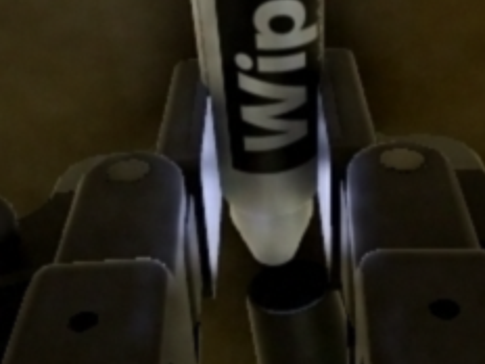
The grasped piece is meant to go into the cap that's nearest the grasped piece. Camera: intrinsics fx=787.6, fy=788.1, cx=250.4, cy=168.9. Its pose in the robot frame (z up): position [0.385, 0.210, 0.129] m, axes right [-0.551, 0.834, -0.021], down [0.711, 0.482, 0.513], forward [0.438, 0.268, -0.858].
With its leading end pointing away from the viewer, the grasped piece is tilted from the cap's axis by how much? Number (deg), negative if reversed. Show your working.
If it were straight, the grasped piece would be seen about 54° from end-on
It's seen about 43° from end-on
Its back end leans 54 - 43 = 11° toward the viewer, so its leading end points away from the viewer
Answer: 11
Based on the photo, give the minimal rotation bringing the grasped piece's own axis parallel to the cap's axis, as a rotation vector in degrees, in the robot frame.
[7, -7, 8]
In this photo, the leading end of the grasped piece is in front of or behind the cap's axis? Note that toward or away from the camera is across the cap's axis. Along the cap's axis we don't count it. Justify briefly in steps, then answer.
Leading end at (274, 248), cap at (289, 283)
Gap along the axis ≈ 5.0 mm
Pushed straight in, it lands at (279, 270)
Its miss has a component of 15.9 px away from the viewer
Scale that way ≈ 3.37 px/mm
Offset = 15.9 / 3.37 = 4.7 mm
Answer: behind
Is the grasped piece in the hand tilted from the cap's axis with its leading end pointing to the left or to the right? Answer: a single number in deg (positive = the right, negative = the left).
-7
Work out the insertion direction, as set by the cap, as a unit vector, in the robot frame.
[0.70, 0.71, 0.00]
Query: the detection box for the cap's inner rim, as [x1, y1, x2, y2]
[250, 259, 329, 311]
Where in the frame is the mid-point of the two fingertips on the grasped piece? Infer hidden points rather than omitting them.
(266, 107)
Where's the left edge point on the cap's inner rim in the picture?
(250, 293)
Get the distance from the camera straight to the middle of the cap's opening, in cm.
14.5 cm
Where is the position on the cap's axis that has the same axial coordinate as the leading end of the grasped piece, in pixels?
(284, 262)
